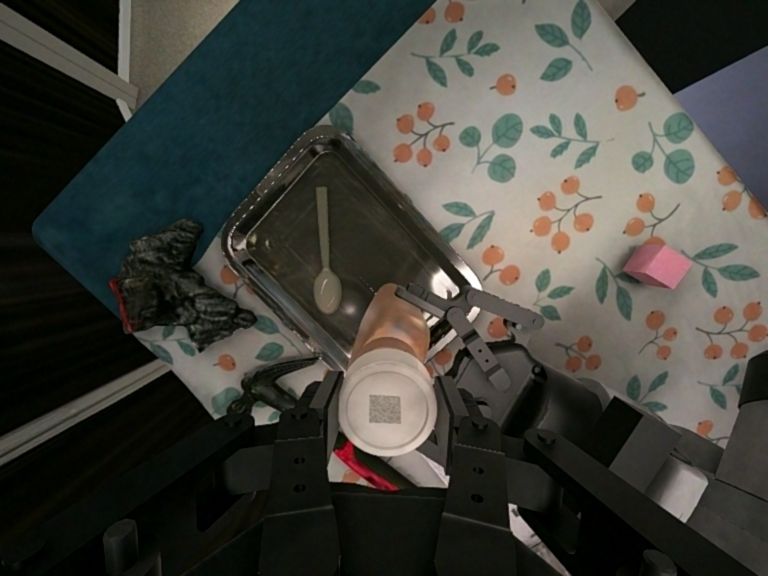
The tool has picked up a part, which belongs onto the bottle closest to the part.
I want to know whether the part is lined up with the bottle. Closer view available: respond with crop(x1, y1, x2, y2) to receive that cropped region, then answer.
crop(310, 310, 470, 470)
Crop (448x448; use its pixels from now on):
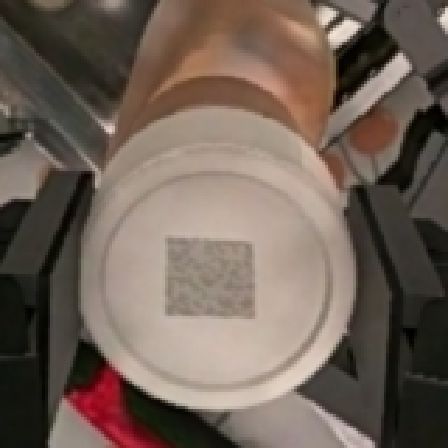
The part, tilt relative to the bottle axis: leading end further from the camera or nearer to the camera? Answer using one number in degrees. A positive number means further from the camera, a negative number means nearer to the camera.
-0.1
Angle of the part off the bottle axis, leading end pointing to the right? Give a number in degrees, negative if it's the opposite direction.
0.7
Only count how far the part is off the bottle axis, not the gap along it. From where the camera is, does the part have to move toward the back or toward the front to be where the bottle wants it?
back
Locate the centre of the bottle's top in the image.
[216, 200]
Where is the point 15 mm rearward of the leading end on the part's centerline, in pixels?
[215, 273]
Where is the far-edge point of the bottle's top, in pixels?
[217, 296]
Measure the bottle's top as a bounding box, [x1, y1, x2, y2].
[116, 102, 317, 294]
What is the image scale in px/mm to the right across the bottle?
5.5
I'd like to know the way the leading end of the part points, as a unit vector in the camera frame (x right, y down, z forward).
[0.02, -0.13, 0.99]
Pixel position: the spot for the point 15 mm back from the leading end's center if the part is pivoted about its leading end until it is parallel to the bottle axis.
[217, 273]
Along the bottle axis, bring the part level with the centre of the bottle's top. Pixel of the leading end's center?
[216, 183]
